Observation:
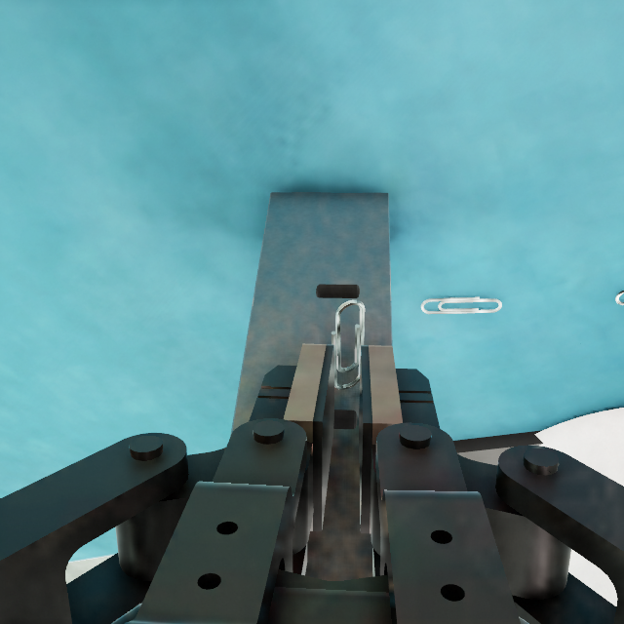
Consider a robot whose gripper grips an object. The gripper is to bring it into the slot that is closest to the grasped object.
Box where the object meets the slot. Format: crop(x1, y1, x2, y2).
crop(240, 270, 440, 470)
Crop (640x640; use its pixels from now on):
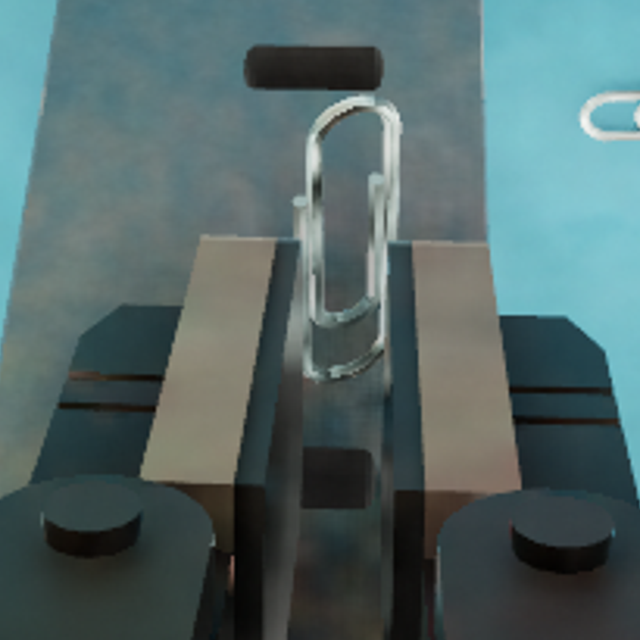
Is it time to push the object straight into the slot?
No. Turn the object 23.2° clockwise, as seen from its back end. Shift the object 3.9 mm to the left and 7.2 mm nearer to the camera. Then slide it straight in.
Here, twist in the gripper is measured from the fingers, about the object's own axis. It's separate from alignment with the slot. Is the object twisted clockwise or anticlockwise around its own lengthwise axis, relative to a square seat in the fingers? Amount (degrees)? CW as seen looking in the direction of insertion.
anticlockwise, 23.4°
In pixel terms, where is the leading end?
[345, 377]
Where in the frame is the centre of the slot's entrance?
[293, 477]
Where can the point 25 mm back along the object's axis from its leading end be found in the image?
[346, 135]
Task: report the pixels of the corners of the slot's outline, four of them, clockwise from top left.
[213, 444], [376, 448], [375, 510], [209, 506]
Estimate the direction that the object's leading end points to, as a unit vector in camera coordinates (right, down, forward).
[0.03, 0.70, 0.72]
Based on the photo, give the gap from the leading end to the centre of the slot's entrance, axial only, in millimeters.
2.2 mm
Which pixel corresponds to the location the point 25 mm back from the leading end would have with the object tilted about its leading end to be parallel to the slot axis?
[343, 134]
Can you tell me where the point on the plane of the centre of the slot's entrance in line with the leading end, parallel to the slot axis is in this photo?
[345, 395]
